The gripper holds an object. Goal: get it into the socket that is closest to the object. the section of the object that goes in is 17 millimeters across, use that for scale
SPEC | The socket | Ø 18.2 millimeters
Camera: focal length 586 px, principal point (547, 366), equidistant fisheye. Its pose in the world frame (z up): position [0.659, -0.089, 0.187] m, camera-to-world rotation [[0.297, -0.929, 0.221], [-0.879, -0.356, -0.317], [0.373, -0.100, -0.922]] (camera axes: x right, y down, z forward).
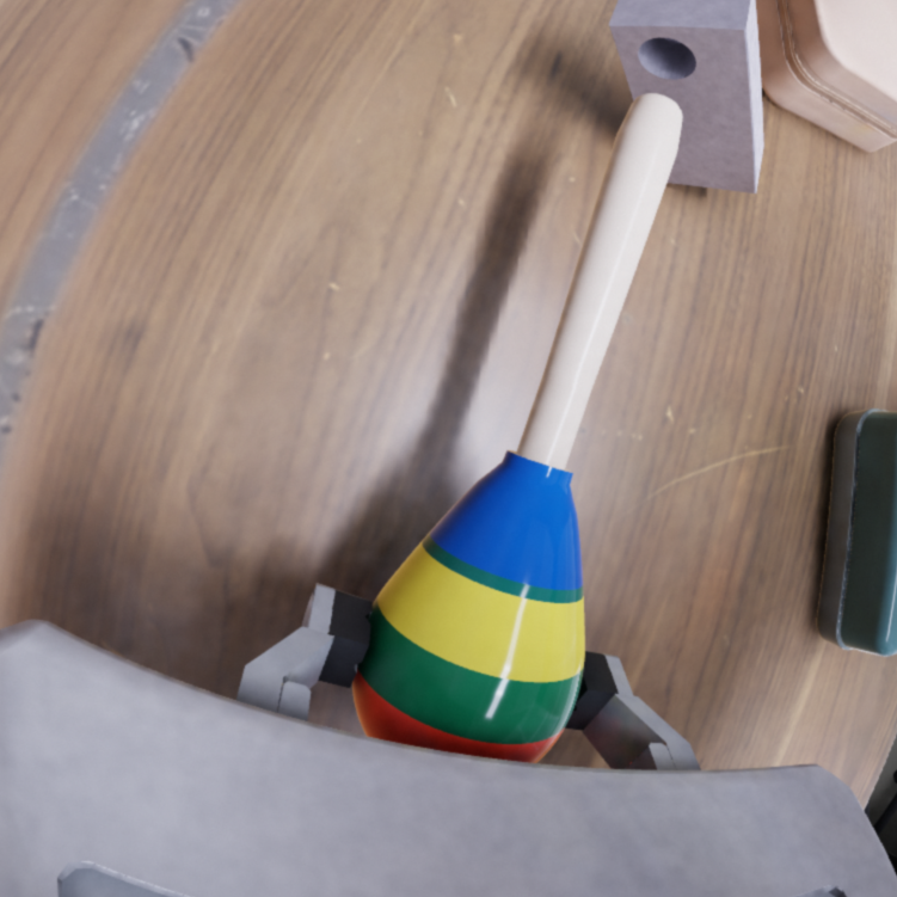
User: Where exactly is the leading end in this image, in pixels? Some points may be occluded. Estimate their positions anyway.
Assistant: (659, 104)

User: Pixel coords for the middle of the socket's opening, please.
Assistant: (666, 59)

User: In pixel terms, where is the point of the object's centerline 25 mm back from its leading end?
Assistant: (635, 177)

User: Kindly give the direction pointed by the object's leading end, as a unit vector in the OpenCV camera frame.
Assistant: [0.33, -0.94, 0.10]

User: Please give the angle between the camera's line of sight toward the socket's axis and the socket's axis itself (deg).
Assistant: 45

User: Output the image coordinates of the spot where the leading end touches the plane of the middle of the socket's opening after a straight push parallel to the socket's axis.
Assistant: (674, 52)

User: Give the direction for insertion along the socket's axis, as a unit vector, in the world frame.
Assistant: [1.00, 0.00, 0.00]

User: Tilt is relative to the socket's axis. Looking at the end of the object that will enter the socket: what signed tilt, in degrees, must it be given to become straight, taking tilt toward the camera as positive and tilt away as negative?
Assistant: -7°

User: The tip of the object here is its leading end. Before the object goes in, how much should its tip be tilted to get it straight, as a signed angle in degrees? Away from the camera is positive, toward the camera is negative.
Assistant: +7°

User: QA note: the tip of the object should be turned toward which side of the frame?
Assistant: Left

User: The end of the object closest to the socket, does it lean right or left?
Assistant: It leans right.

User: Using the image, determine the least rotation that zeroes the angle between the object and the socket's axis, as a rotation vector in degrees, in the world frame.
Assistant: [0, 7, -1]

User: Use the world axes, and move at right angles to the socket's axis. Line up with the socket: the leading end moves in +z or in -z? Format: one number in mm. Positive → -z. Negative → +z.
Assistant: 4

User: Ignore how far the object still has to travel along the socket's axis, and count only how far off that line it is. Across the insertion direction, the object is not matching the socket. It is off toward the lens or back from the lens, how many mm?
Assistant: Toward the lens, 4 mm.

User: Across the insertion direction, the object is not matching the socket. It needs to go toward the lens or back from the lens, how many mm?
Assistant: Back from the lens, 4 mm.
